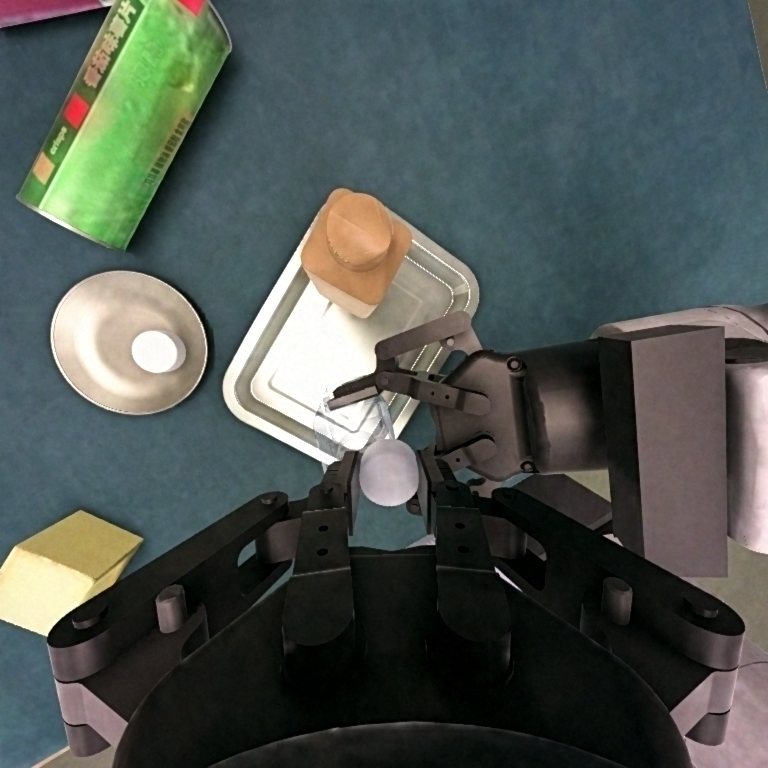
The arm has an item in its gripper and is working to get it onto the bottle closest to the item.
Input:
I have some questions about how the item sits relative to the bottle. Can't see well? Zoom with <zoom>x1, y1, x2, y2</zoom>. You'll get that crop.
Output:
<zoom>290, 390, 450, 550</zoom>
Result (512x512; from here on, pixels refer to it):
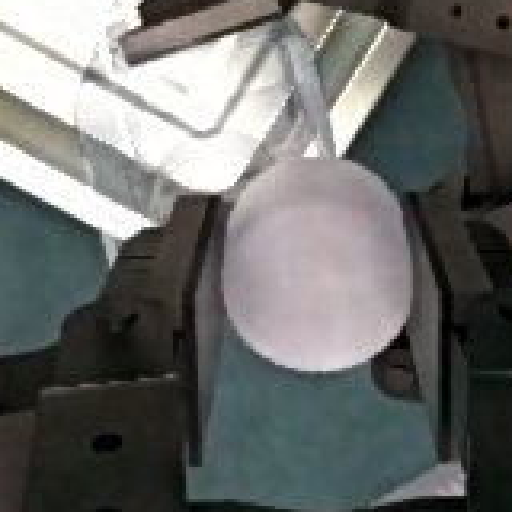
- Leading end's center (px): [316, 238]
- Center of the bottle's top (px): [218, 188]
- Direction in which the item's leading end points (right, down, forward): [-0.01, -0.21, 0.98]
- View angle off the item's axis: 27 deg
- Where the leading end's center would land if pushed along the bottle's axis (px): [299, 189]
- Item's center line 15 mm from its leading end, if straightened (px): [330, 279]
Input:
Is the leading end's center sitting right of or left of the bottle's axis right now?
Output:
Right
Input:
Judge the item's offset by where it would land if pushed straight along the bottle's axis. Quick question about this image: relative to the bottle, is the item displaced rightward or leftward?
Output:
It's displaced rightward.
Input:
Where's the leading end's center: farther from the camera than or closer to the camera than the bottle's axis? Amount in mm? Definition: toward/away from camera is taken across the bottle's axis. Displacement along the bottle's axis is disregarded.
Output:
Farther, 3.8 mm
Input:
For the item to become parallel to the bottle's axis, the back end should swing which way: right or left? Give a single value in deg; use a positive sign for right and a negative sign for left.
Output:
7
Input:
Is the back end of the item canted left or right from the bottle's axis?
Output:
Left
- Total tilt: 8 deg
